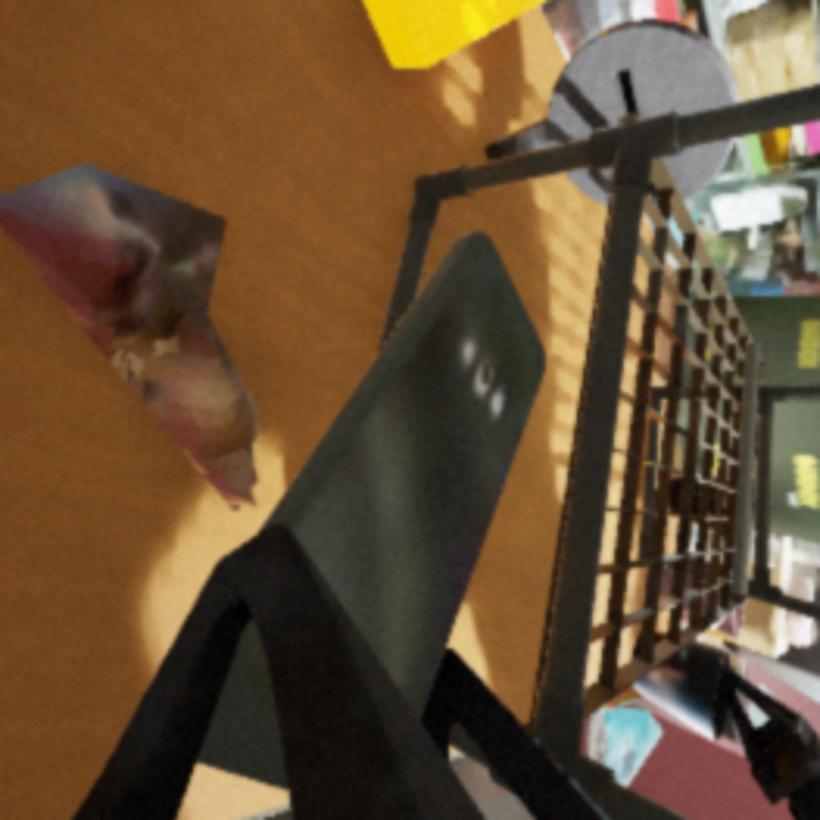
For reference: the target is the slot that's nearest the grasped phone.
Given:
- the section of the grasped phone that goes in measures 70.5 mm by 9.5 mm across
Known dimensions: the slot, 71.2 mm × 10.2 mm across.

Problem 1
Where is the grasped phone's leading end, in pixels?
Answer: (510, 297)

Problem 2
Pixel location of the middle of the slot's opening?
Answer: (633, 130)

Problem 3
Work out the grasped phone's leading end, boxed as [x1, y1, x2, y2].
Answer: [468, 231, 547, 351]

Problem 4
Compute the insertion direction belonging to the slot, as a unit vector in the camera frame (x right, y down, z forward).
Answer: [0.47, -0.63, 0.62]

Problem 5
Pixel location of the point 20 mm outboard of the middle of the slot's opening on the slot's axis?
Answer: (623, 143)

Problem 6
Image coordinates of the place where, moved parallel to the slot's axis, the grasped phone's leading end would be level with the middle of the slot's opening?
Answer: (636, 123)

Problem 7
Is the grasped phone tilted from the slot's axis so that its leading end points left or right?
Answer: left

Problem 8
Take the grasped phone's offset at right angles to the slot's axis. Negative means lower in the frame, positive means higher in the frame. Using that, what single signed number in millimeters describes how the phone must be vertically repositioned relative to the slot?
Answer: -4.5 mm
